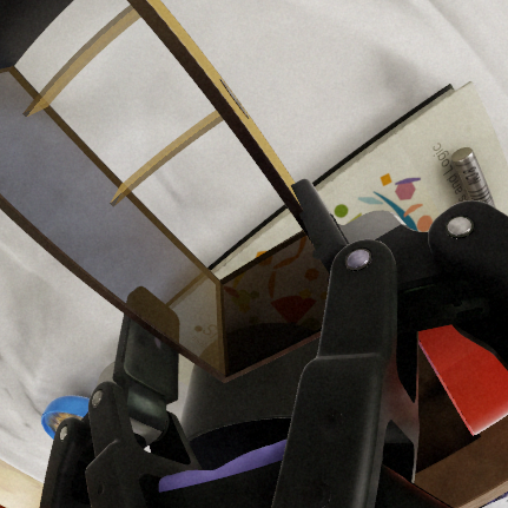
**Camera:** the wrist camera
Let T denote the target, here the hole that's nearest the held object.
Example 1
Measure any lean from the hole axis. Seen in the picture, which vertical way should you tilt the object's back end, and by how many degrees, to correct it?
Up, 9°
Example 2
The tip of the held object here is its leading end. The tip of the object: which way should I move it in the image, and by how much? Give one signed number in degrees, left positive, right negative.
-8°
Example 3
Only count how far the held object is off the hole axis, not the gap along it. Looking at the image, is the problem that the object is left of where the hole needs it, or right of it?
It's left of it.
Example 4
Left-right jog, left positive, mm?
-10 mm
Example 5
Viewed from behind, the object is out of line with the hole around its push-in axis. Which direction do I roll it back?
Counterclockwise
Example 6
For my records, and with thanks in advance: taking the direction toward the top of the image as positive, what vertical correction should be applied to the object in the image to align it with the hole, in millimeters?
-7 mm
